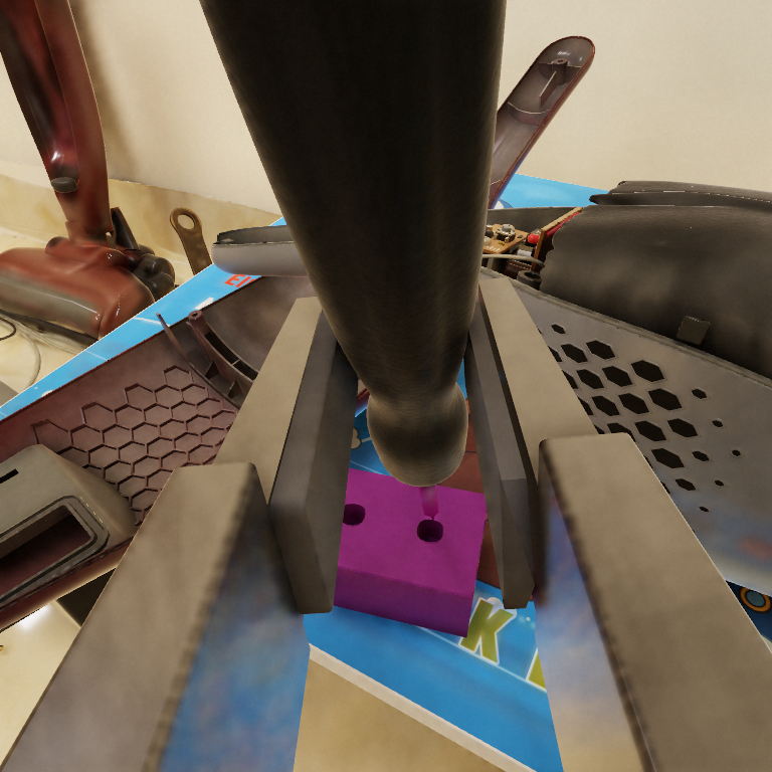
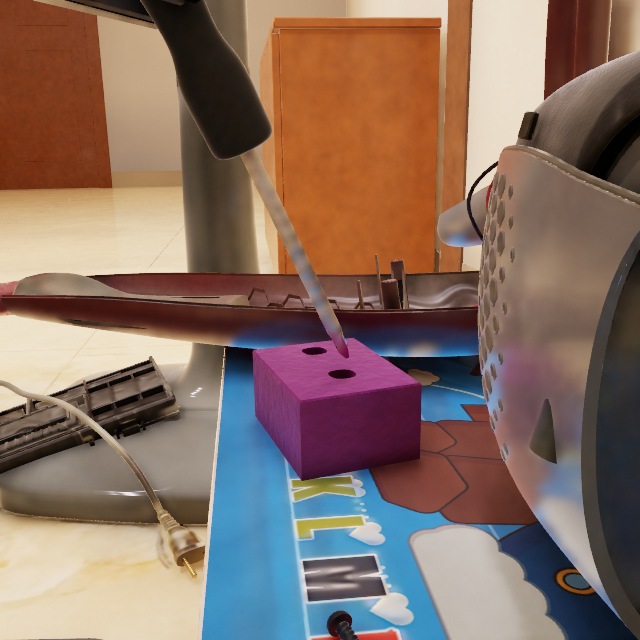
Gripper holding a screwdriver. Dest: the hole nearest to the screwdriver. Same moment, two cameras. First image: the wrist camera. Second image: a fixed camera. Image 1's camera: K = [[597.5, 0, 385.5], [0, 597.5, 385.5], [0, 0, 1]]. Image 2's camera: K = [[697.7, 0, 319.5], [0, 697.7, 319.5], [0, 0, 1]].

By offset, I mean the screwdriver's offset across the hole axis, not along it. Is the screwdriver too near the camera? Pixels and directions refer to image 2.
No

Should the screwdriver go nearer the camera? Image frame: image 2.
Yes

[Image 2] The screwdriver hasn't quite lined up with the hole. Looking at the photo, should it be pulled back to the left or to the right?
It should be pulled back to the left.

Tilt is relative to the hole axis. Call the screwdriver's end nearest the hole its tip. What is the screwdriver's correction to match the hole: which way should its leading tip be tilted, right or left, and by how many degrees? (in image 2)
Left, 22.8 degrees

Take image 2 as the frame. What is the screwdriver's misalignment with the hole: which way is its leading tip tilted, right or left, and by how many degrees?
Right, 22.8 degrees

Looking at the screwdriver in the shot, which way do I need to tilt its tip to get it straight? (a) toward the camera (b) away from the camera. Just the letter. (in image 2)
a

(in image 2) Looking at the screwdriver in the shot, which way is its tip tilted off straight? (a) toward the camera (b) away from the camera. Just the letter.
b

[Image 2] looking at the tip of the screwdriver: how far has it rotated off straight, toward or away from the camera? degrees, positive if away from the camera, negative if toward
+11.2°
